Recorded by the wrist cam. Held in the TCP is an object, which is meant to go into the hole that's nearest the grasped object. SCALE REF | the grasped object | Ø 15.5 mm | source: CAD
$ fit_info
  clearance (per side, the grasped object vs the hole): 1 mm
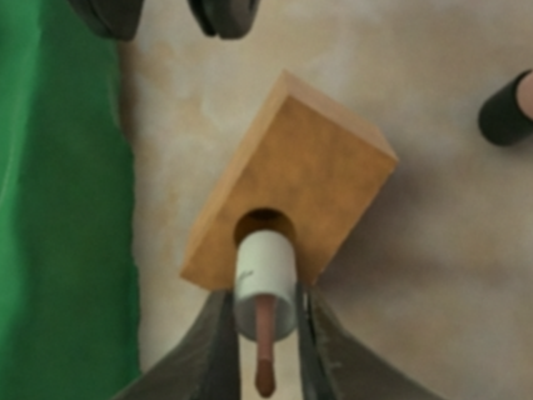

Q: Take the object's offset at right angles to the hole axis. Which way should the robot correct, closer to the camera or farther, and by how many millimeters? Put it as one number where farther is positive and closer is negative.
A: -4.6 mm

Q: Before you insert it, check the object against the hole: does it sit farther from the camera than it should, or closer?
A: Farther

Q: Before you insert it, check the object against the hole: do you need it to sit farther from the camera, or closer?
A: Closer
